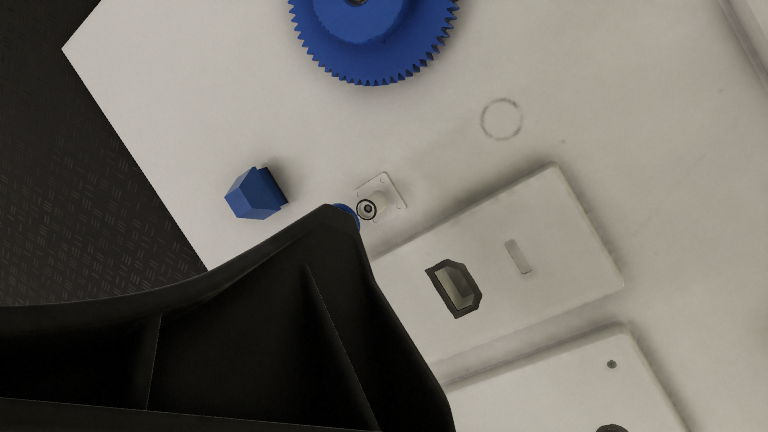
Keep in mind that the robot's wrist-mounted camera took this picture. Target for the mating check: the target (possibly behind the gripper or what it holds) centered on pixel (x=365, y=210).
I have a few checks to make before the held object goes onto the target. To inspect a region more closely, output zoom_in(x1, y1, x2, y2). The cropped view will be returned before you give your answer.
zoom_in(280, 160, 380, 260)
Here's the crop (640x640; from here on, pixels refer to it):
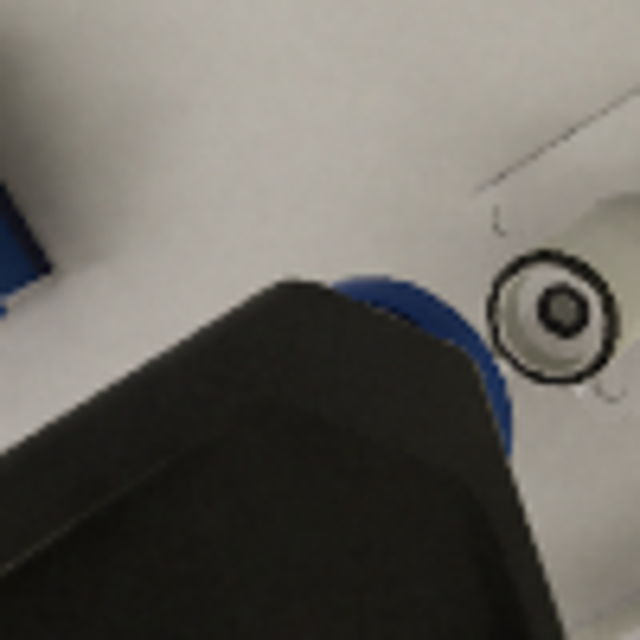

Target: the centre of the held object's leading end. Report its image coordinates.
(394, 403)

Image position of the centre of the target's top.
(550, 321)

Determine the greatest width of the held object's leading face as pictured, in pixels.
273 px

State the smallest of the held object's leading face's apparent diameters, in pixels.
223 px

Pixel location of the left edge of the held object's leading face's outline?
(275, 386)

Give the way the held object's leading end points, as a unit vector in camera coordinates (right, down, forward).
[0.40, -0.31, 0.86]

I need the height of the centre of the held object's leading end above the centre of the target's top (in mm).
20.8 mm

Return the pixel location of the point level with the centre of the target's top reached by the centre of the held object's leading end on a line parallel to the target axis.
(535, 299)

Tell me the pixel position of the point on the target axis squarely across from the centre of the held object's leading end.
(410, 427)

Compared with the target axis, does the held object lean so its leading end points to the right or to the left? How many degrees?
Right, 5°

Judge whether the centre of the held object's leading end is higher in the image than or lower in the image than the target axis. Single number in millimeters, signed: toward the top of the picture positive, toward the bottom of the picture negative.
1.2

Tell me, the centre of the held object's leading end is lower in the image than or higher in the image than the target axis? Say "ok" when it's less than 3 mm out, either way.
ok

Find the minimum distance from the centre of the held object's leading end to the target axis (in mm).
1.5 mm
